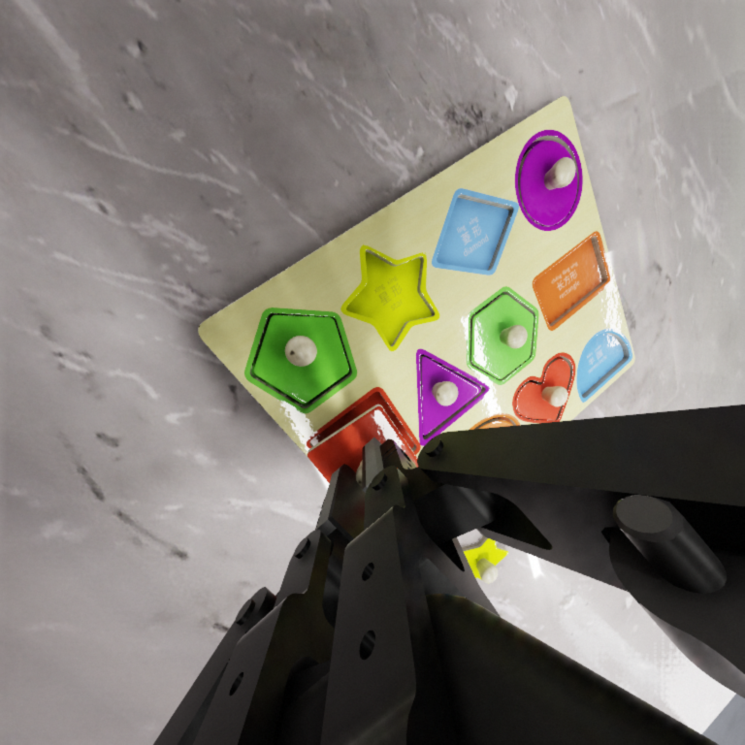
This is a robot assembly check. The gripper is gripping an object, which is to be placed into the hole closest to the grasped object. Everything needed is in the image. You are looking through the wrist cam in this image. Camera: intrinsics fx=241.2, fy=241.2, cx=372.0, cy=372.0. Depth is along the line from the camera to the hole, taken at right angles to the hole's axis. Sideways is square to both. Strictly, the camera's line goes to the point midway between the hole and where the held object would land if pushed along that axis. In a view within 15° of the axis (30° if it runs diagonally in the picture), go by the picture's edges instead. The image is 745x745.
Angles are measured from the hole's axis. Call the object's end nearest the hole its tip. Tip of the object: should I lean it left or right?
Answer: Left.
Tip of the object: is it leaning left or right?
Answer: Right.
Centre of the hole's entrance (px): [367, 445]
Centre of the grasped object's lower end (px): [366, 458]
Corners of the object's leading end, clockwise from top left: [306, 450], [379, 402], [423, 465], [355, 510]
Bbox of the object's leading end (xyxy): [306, 402, 423, 510]
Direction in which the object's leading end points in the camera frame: [-0.11, -0.19, 0.98]
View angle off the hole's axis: 30.7 degrees
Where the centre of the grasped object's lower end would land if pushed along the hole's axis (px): [361, 448]
